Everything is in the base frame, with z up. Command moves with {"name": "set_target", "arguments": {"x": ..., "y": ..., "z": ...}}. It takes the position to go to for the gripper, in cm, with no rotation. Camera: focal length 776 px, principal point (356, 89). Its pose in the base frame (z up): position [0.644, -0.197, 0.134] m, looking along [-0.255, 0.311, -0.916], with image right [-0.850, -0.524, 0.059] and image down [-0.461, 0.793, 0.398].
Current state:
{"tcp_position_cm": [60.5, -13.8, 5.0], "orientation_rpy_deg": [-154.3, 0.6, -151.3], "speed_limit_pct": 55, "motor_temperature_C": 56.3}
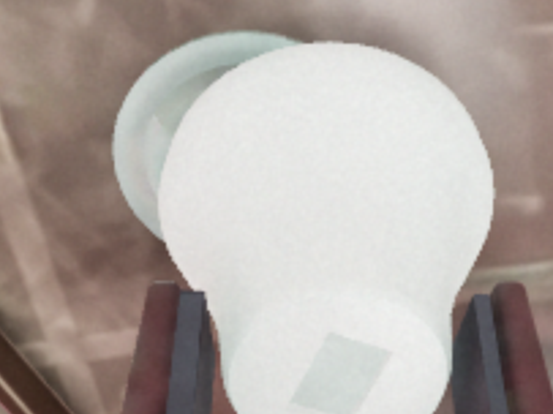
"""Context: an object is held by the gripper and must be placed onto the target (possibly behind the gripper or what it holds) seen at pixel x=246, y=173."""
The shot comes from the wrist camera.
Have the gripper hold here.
{"name": "set_target", "arguments": {"x": 60.5, "y": -13.8, "z": 5.0}}
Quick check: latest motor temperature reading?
56.3 C
